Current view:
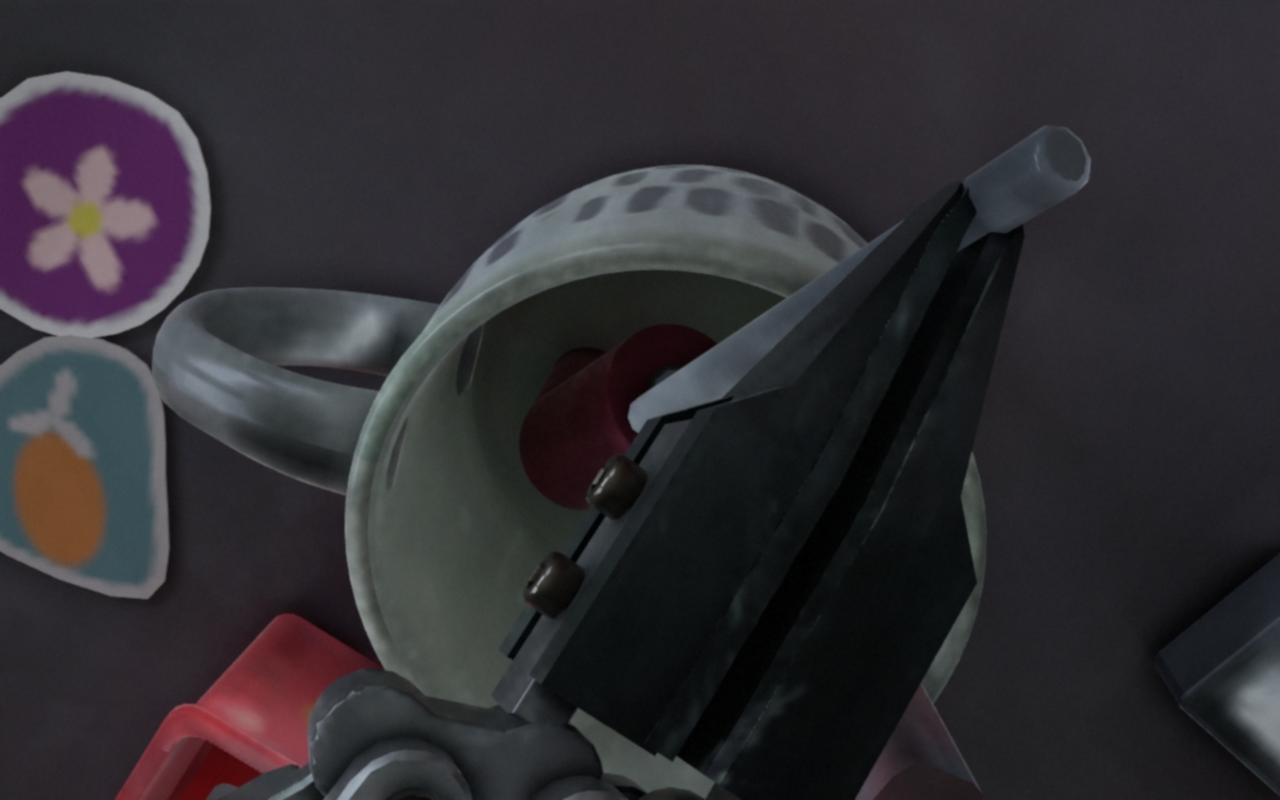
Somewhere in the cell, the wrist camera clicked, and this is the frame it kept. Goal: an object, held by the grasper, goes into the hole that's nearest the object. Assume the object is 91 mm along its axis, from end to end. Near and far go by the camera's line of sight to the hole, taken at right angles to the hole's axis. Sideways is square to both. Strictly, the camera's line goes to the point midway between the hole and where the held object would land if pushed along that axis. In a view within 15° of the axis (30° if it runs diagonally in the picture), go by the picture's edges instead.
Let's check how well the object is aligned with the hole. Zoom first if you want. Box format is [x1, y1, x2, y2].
[560, 360, 760, 560]
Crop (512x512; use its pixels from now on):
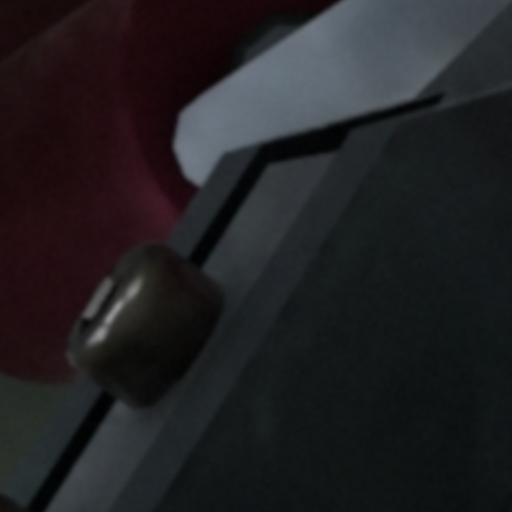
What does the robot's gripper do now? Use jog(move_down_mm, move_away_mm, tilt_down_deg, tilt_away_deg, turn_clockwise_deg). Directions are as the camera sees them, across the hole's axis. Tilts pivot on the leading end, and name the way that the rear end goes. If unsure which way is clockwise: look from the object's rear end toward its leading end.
jog(-0.7, 7.5, 2, -1, 0)
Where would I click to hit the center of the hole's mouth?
[302, 92]
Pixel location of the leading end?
[219, 148]
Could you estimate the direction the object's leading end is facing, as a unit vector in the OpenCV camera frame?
[-0.40, 0.26, 0.88]
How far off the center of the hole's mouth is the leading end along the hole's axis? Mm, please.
1 mm
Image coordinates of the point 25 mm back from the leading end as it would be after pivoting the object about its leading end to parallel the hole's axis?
[410, 50]
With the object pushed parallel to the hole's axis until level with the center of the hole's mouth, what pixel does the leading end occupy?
[211, 152]
